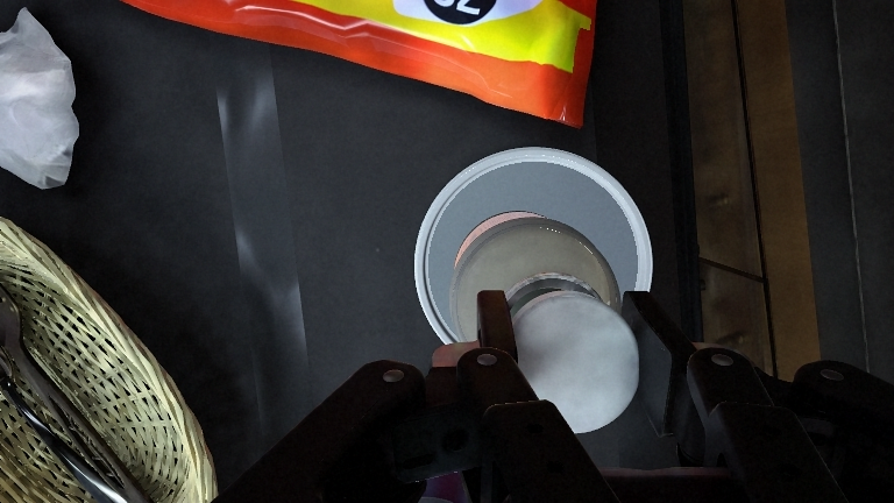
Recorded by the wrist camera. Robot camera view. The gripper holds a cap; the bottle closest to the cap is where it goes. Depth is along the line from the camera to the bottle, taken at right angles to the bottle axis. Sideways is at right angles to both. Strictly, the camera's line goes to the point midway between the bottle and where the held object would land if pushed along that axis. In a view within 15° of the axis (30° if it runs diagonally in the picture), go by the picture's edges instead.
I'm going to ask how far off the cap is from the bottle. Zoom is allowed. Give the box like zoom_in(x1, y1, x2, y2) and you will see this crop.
zoom_in(450, 240, 700, 490)
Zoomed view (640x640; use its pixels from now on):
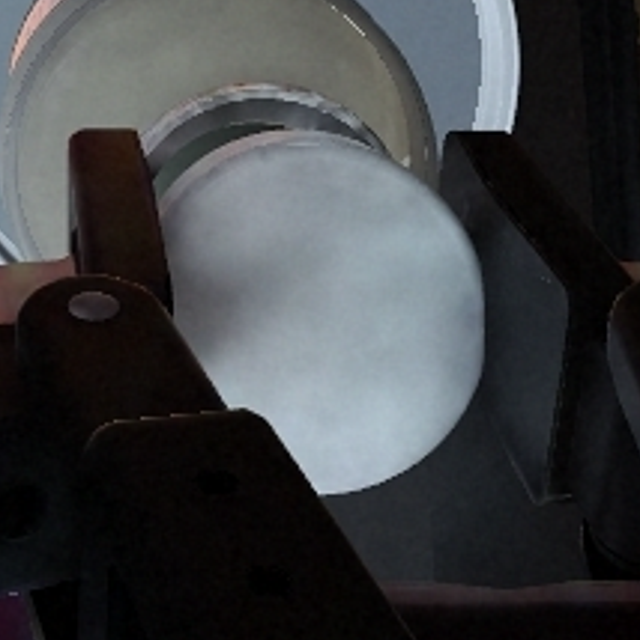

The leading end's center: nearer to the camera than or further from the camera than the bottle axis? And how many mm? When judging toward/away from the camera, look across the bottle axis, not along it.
further, 2.6 mm

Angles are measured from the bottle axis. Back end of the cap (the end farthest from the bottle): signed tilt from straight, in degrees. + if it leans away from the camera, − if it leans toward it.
-4°

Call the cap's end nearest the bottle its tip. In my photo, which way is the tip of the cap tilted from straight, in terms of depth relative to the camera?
Away from the camera

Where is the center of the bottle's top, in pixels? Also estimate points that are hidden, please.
(265, 243)

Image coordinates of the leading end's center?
(297, 300)

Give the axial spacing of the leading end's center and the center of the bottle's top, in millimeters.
15.1 mm

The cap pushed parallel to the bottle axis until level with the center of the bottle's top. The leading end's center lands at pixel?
(276, 263)

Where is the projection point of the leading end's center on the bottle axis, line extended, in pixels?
(285, 278)

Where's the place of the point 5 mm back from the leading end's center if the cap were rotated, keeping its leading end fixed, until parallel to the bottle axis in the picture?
(305, 314)

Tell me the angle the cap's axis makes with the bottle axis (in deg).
4°
